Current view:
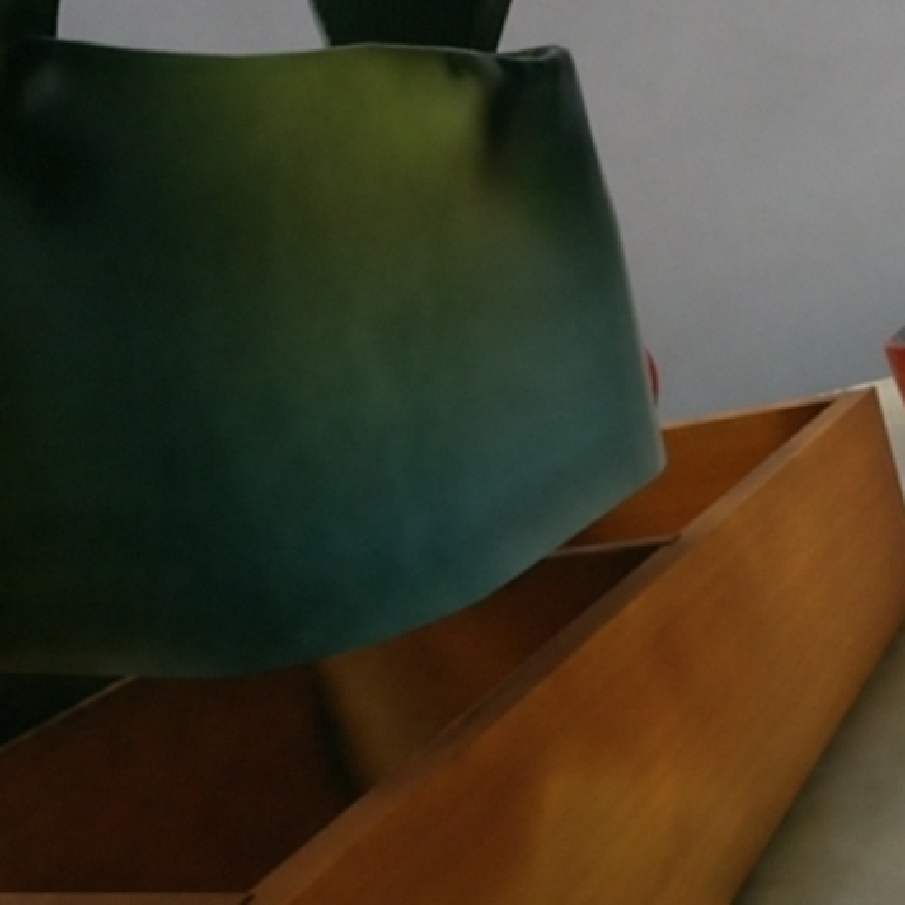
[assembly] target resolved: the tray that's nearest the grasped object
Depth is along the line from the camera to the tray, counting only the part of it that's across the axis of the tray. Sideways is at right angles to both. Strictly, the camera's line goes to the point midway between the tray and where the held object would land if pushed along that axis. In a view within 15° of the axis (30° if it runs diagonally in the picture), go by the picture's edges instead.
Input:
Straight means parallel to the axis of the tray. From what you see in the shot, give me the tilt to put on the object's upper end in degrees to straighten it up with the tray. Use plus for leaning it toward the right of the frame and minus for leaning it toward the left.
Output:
-4°

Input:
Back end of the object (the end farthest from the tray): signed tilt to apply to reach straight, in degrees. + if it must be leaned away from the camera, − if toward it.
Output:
3°

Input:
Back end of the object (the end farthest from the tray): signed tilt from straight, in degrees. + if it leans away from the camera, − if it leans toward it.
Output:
-3°

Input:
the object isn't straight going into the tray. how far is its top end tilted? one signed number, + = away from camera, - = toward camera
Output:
-3°

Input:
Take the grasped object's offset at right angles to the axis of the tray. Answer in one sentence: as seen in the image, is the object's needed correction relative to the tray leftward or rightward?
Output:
Its needed correction is leftward.

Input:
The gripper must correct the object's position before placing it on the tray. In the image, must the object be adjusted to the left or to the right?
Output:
To the left

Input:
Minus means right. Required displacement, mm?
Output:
16 mm
